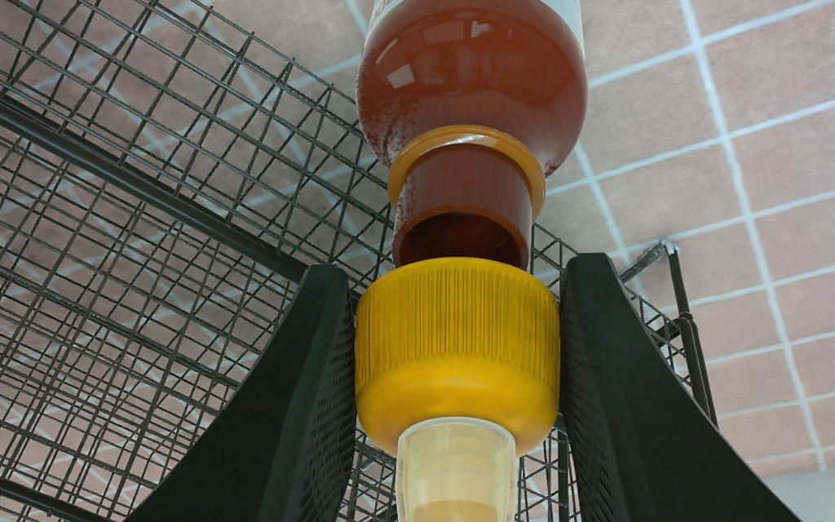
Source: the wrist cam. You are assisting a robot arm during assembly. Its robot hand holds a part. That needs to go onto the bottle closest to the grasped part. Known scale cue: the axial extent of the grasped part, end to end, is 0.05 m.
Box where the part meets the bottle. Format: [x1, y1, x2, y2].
[230, 52, 700, 522]
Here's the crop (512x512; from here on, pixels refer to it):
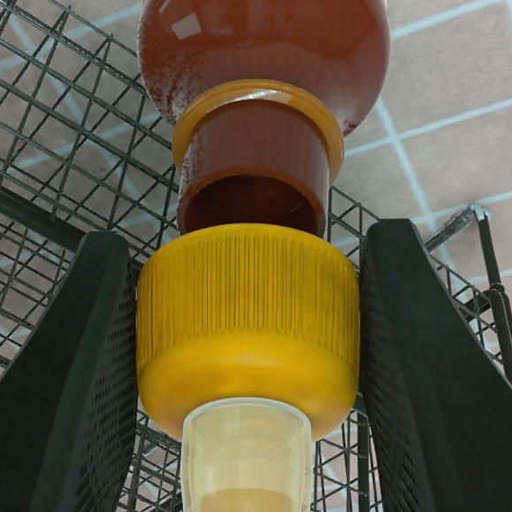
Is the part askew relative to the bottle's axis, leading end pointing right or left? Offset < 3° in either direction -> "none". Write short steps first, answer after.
Leading end at (247, 288)
30 mm back along its center line: (248, 484)
If it were straight, that would be at (234, 467)
The difference has a component of 16.2 px right
At about 7.97 px/mm, that's 16.2 / 7.97 = 2.0 mm
Its rear end leans asin(2.0 / 30) = 4° that way, so its leading end points left
So: left
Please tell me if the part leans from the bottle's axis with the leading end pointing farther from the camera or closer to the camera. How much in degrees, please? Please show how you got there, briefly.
If it were straight, the part would be seen about 48° from end-on
It's seen about 57° from end-on
Its rear end leans 57 - 48 = 9° farther from the camera, so its leading end points closer to the camera
So: closer, 9°
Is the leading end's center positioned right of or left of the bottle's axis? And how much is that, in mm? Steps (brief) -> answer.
Leading end at (247, 288), bottle at (250, 224)
Gap along the axis ≈ 15.5 mm
Pushed straight on, it lands at (253, 216)
Its miss has a component of 1.8 px right
Scale that way ≈ 6.25 px/mm
Offset = 1.8 / 6.25 = 0.3 mm
So: right, 0.3 mm
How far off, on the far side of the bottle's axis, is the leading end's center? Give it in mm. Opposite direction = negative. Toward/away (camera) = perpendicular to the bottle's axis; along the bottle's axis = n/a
-2.0
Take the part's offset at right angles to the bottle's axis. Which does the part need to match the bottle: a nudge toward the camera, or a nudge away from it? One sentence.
It needs a nudge away from the camera.
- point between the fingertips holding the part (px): (247, 280)
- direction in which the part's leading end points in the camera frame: [0.02, -0.80, 0.60]
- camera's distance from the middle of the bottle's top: 14.7 cm
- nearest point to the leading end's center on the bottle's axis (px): (245, 296)
